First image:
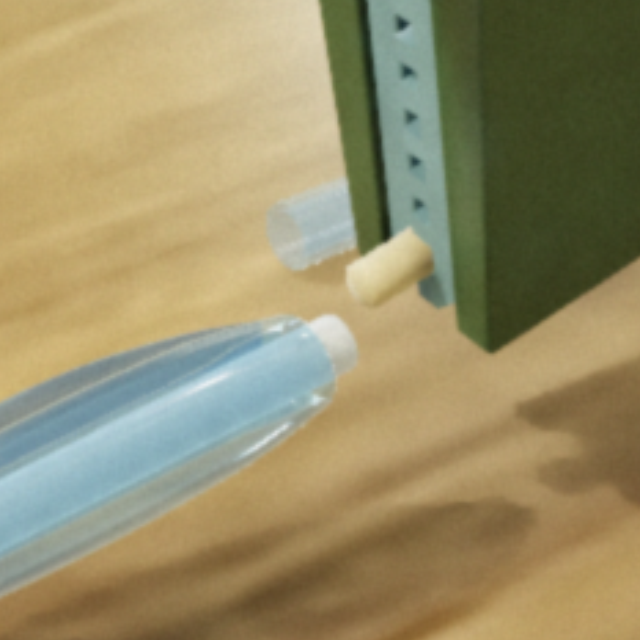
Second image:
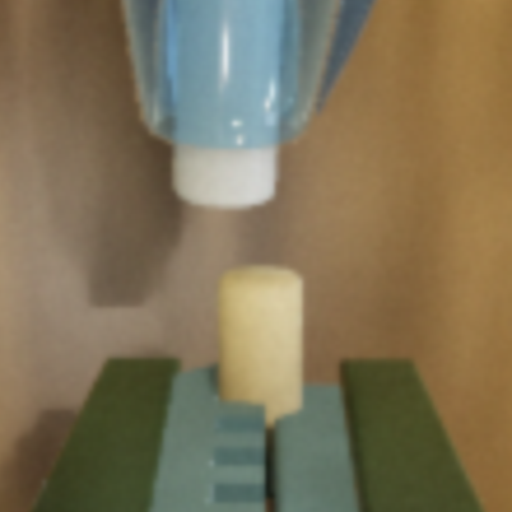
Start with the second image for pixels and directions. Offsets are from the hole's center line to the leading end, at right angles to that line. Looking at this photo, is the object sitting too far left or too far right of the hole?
It's sitting too far right.

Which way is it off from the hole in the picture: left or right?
Right

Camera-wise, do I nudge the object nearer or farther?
farther

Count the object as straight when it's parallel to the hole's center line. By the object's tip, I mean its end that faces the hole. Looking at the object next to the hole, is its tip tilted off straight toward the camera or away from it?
Its tip is tilted off away from the camera.

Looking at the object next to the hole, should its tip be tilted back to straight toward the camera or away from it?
Its tip should be tilted back toward the camera.
